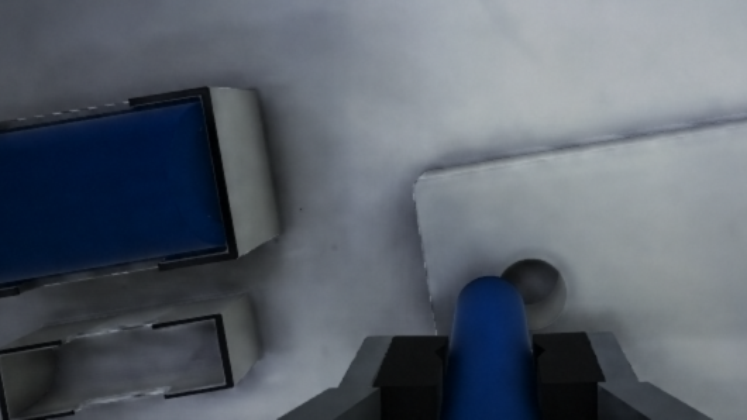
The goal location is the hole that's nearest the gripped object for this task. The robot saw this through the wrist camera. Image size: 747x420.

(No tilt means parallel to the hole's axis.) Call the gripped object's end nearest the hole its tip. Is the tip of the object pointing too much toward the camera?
Yes

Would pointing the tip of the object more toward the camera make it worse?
Yes

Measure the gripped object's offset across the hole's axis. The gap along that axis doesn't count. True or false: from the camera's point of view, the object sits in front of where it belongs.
False

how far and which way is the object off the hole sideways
10.0 mm left
